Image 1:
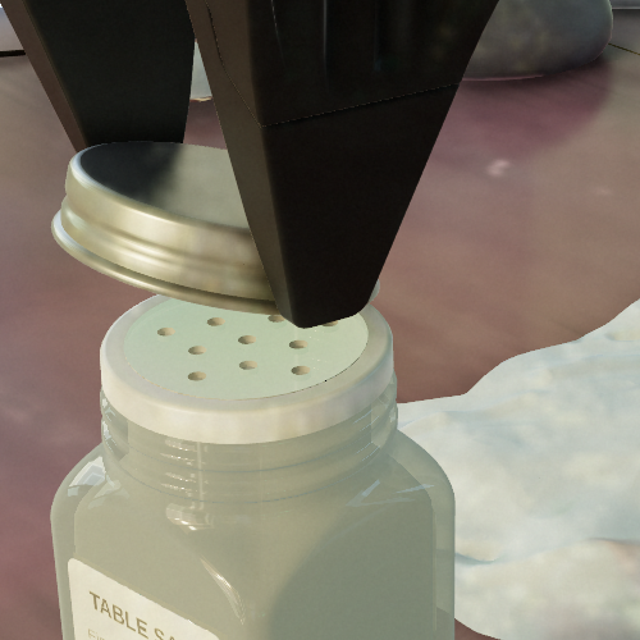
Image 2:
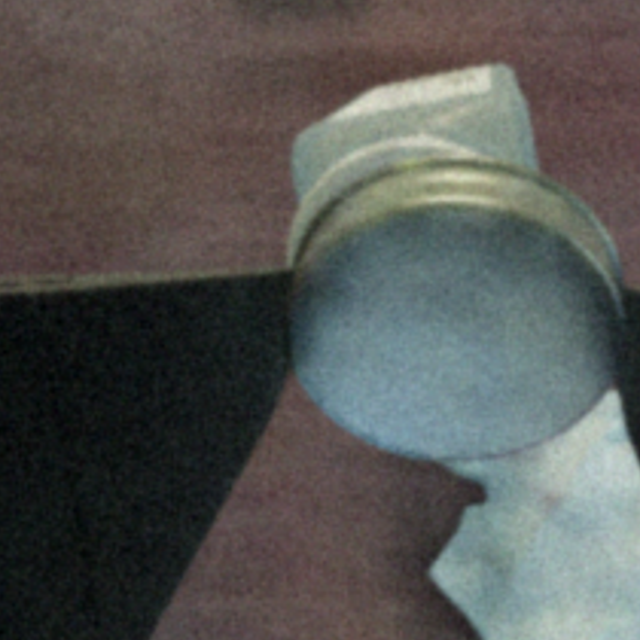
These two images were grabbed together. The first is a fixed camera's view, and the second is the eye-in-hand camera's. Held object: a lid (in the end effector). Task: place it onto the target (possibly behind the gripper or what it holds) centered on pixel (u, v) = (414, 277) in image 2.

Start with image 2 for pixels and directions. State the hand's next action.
Swing the lid's tail end 3° left and 16° closer to the camera, pivoting on its leading end. Move the lid 6.6 mm left and 1.4 mm farther from the camera. Then guide it straight on.
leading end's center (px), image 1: (214, 260)
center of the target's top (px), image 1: (246, 338)
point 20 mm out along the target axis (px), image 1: (239, 202)
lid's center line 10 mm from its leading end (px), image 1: (227, 189)
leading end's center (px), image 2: (457, 298)
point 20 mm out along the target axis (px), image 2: (399, 329)
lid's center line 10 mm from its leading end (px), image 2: (455, 346)
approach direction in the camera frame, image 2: [0.02, -0.31, 0.95]
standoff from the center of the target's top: 9.2 mm
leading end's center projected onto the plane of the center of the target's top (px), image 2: (459, 276)
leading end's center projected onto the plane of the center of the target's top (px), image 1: (217, 320)
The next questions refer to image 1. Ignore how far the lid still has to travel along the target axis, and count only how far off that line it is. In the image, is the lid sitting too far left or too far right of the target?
Left
